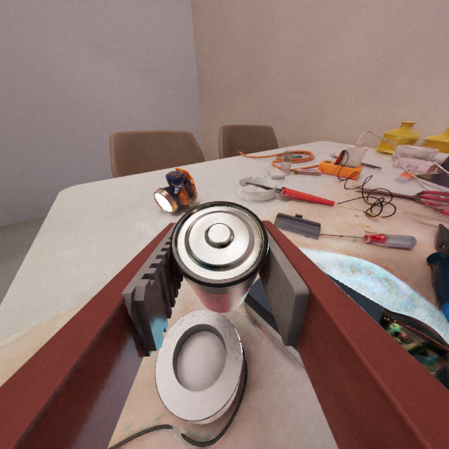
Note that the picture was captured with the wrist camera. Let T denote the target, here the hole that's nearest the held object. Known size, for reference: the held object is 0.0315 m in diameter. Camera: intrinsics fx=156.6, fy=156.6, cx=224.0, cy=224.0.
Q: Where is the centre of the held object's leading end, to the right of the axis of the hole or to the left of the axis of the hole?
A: right

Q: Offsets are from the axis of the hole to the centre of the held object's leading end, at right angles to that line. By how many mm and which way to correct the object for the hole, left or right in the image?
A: 20.3 mm left

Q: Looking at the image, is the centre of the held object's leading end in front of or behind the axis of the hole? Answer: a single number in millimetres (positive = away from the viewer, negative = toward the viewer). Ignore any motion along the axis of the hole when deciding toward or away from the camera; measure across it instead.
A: 20.4

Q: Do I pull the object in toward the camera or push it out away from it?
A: Pull it in toward the camera, 20.4 mm.

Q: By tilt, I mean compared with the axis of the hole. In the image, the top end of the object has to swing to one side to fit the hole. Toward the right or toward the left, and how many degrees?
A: Toward the right, 3°

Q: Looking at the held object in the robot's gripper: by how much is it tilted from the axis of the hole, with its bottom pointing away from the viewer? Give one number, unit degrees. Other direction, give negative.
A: 17

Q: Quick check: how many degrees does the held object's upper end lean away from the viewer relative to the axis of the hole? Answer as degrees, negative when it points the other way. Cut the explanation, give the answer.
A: -17
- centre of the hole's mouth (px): (199, 353)
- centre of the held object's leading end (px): (222, 284)
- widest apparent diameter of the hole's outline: 69 px
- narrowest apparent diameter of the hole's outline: 52 px
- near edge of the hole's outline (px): (203, 390)
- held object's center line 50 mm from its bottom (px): (219, 246)
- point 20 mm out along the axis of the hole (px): (196, 342)
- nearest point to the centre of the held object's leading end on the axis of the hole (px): (191, 329)
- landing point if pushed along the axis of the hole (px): (223, 313)
